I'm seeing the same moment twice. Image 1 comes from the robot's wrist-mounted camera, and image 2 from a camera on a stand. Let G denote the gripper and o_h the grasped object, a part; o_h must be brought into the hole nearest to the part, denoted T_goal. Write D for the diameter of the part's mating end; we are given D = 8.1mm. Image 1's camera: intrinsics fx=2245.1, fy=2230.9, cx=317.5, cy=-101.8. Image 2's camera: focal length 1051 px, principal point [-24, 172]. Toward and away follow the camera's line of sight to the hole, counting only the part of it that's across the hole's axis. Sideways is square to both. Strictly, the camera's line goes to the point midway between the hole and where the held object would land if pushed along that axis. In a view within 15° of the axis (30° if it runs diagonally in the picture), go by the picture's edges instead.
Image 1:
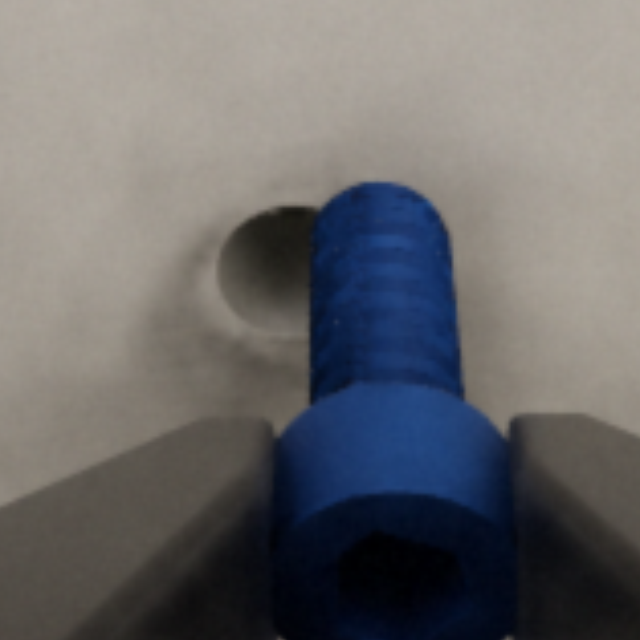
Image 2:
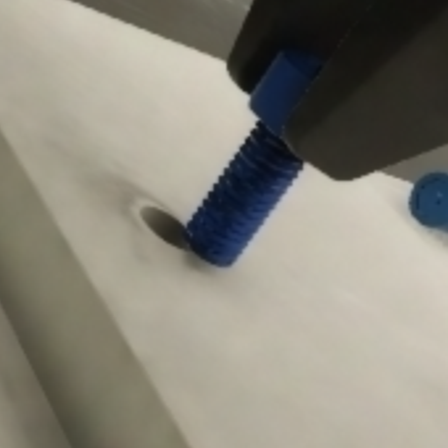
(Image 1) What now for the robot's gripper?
Tilt the part's back end 4 degrees to the near side, pivoting on its leading end. Move the part 5.1 mm left and 3.1 mm to the far side. Then guide it straight in.
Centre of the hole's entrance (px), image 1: [294, 273]
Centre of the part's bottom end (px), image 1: [379, 239]
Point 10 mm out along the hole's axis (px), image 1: [295, 373]
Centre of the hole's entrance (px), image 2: [168, 227]
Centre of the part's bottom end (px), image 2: [206, 248]
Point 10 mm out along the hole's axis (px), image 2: [211, 171]
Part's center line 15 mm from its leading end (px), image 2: [269, 160]
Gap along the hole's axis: 1.5 mm
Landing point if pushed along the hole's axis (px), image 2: [200, 256]
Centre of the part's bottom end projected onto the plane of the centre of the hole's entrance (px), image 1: [378, 225]
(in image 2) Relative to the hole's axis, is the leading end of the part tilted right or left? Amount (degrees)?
Right, 3 degrees
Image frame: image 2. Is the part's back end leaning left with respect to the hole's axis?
Yes
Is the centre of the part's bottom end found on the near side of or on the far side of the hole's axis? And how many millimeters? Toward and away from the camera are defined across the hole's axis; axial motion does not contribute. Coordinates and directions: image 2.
Near side, 1.6 mm
